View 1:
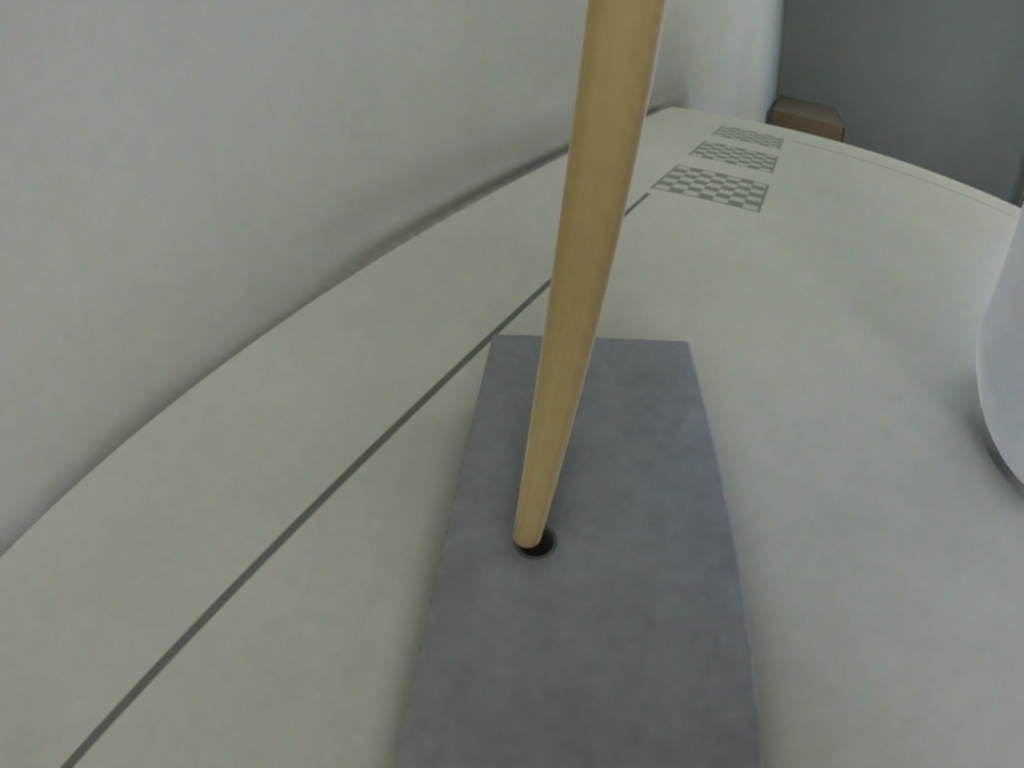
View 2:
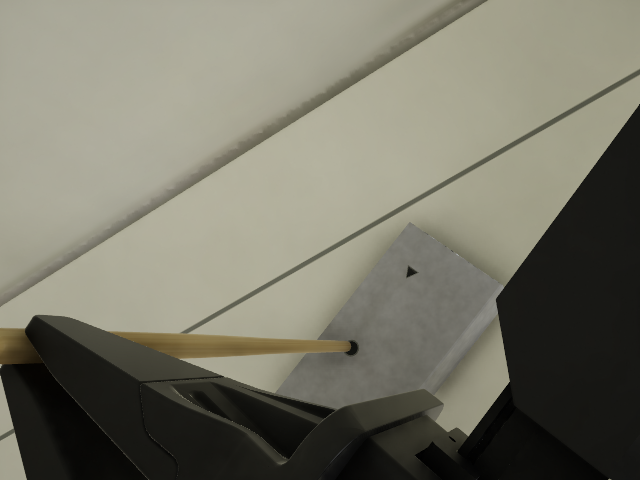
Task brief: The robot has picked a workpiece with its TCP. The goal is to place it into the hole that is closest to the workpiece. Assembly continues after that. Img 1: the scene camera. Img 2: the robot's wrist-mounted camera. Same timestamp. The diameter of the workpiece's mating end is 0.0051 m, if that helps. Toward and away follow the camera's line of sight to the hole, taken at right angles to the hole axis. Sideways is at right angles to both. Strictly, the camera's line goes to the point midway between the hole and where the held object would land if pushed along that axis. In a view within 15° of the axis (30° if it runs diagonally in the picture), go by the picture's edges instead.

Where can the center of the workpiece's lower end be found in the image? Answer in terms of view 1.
[526, 536]
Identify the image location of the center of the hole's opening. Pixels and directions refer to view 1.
[535, 541]
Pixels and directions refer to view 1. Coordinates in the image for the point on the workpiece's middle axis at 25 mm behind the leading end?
[543, 460]
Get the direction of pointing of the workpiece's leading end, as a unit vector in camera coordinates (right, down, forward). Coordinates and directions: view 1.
[-0.07, 0.66, 0.74]
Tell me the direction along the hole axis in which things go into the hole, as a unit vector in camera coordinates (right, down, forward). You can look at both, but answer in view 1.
[0.04, 0.77, 0.64]
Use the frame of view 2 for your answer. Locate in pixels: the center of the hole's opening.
[351, 348]
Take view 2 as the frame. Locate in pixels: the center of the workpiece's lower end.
[346, 346]
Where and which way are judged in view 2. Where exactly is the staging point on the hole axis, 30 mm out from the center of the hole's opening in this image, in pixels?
[327, 335]
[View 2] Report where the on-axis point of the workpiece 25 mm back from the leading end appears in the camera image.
[327, 346]
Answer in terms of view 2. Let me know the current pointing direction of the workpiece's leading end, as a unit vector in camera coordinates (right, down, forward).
[0.37, 0.15, 0.92]
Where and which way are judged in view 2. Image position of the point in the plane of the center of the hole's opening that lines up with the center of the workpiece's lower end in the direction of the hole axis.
[348, 347]
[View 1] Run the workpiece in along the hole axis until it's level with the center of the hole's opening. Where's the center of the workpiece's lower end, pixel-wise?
[527, 543]
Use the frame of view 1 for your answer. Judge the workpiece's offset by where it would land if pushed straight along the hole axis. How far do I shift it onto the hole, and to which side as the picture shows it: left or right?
1.6 mm to the right
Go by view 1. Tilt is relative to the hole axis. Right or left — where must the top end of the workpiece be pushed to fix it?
It must be pushed to the left.
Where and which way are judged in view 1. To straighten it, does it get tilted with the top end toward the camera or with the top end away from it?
Top away
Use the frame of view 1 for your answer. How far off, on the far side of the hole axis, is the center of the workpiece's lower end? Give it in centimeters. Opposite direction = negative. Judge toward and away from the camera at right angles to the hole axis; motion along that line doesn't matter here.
-0.04
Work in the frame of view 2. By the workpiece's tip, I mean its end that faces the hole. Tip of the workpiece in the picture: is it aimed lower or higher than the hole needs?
higher
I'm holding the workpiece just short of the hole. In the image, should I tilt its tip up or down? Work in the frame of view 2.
Down
